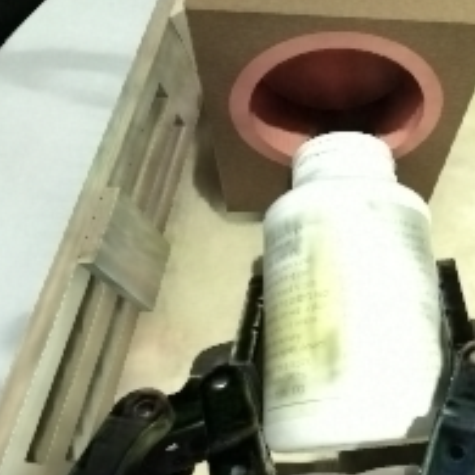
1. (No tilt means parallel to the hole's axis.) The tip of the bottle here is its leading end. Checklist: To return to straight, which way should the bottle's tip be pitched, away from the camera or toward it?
The tip should be pitched 4° away from the camera.

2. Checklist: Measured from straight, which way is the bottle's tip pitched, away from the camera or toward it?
The tip is pitched 4° toward the camera.

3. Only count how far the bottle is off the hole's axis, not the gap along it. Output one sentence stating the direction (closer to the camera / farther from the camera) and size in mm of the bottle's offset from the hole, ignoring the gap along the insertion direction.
The bottle is 21.6 mm farther from the camera.

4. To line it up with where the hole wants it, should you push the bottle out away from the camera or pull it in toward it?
Pull in
